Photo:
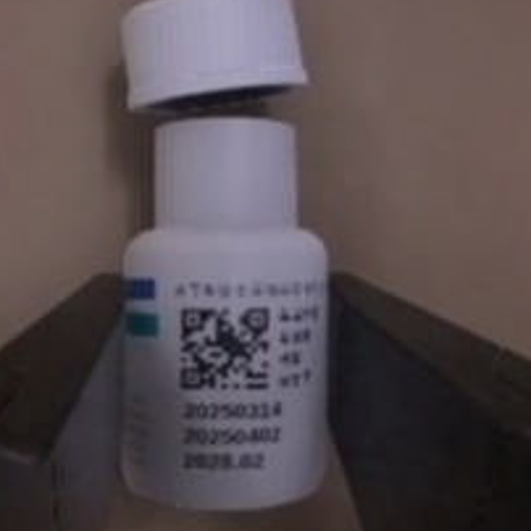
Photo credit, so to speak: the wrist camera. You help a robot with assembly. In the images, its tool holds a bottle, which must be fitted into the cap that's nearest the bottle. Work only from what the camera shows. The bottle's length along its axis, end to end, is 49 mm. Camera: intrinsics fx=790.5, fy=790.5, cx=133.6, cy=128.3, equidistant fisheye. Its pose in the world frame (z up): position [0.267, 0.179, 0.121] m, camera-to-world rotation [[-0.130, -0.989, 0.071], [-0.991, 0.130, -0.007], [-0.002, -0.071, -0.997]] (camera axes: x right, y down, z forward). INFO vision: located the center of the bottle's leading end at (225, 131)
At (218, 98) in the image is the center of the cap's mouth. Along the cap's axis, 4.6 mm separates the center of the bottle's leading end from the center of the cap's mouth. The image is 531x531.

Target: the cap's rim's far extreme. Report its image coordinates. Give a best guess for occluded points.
(219, 105)

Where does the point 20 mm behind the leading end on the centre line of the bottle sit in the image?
(225, 279)

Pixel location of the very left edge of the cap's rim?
(142, 109)

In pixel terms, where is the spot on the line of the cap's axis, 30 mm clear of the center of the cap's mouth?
(247, 314)

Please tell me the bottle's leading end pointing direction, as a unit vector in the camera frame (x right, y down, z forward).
[0.01, -0.98, 0.19]

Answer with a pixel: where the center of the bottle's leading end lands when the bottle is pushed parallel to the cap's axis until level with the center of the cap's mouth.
(220, 98)

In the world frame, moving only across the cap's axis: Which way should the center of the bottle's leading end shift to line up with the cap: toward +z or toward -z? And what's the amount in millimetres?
Unclear from this view: probably between 5 mm -z and 6 mm +z. I'd look again from closer, or from another side.

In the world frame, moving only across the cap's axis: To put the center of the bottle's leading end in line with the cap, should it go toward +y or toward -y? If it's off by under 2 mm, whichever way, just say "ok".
ok

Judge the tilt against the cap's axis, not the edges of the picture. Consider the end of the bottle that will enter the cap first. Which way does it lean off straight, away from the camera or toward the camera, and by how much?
Away from the camera, 8°

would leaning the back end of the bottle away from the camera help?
yes

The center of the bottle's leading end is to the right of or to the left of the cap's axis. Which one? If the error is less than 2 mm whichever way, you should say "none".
none

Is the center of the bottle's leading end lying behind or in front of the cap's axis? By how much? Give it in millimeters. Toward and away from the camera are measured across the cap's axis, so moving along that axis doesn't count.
Hard to tell from this view: somewhere between 3 mm in front and 13 mm behind. I'd look again from closer, or from another side.

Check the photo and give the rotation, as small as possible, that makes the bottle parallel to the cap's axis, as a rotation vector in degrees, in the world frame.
[0, -7, 8]

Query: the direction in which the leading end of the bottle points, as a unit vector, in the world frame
[0.98, -0.14, -0.12]

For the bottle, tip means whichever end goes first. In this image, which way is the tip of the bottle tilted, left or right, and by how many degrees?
Right, 7 degrees
